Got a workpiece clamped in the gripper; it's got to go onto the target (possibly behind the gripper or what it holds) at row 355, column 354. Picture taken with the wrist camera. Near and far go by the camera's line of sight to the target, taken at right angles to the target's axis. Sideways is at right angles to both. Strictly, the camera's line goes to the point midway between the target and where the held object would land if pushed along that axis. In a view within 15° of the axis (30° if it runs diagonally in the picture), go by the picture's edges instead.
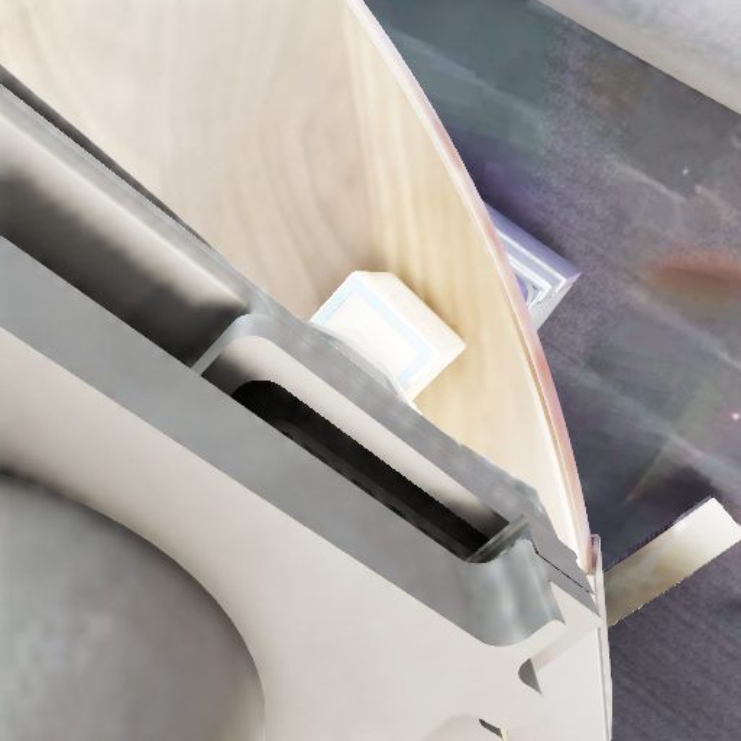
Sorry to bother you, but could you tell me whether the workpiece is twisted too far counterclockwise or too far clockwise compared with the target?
Clockwise
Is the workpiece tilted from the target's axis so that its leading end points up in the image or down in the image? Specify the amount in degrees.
6 degrees down
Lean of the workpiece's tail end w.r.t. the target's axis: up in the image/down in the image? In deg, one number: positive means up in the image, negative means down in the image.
6
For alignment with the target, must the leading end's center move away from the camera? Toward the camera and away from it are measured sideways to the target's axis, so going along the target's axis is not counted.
no
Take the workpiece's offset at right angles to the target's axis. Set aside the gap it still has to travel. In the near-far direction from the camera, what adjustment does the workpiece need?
Move it nearer the camera.
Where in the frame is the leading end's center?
(349, 414)
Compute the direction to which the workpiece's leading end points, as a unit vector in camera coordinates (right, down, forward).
[0.37, -0.06, 0.93]
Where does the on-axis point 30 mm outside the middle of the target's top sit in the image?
(303, 376)
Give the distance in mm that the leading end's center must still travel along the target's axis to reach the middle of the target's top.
4 mm
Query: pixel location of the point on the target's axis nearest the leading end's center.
(348, 357)
